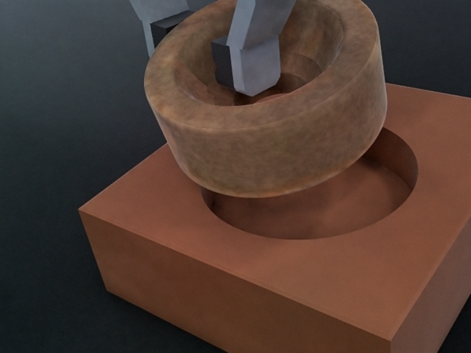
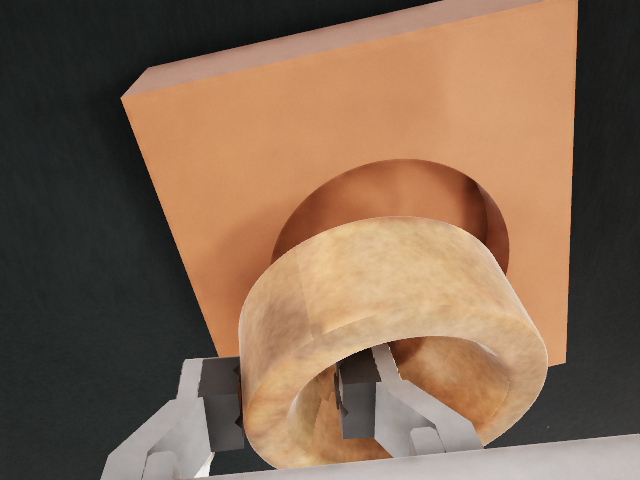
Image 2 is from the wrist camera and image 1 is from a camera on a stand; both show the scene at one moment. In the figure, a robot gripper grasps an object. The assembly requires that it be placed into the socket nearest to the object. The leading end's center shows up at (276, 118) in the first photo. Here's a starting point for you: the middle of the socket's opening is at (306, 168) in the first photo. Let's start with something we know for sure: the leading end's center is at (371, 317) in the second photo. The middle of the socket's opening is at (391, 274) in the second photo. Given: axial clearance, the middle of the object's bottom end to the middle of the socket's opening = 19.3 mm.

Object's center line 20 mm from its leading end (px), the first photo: (263, 74)
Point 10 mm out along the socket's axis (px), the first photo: (303, 145)
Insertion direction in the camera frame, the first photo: [0.14, 0.81, 0.56]
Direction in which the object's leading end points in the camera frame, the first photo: [0.26, 0.68, 0.69]
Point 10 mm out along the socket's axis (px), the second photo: (398, 291)
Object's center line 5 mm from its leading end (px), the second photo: (375, 330)
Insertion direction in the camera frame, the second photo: [-0.11, -0.47, 0.88]
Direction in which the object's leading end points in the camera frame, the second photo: [-0.16, -0.65, 0.75]
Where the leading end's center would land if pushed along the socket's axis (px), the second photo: (360, 282)
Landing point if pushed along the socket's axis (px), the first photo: (281, 162)
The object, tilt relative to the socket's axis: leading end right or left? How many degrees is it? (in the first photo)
7 deg right
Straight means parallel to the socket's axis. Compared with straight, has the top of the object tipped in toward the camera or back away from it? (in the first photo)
It has tipped 11 degrees in toward the camera.
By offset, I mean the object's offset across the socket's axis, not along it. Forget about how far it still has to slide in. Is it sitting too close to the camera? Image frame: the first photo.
No
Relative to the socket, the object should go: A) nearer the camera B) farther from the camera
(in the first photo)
A
